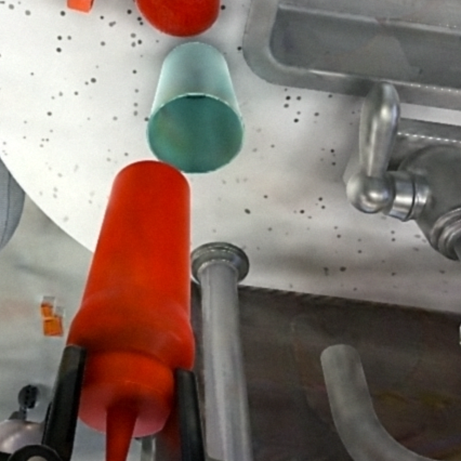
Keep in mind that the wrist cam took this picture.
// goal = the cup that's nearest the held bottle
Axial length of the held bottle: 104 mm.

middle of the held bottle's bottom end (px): (151, 189)
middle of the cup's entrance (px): (195, 135)
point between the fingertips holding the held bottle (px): (123, 384)
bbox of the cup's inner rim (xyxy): [149, 95, 242, 172]
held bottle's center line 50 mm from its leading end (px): (138, 290)
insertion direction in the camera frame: [0.04, -0.52, 0.86]
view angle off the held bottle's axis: 41°
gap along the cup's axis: 56.2 mm
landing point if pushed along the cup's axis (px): (158, 113)
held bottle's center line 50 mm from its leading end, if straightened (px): (142, 289)
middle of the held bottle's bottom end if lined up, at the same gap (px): (196, 213)

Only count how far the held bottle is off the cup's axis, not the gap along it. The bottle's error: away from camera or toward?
Toward the camera.

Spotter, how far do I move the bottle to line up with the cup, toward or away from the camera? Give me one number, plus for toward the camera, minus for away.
-11.9 mm

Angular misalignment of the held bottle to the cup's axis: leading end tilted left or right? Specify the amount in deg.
right, 2°

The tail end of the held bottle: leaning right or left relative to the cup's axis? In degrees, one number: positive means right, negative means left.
-2

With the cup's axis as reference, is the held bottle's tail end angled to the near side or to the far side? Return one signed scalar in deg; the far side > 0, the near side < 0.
1
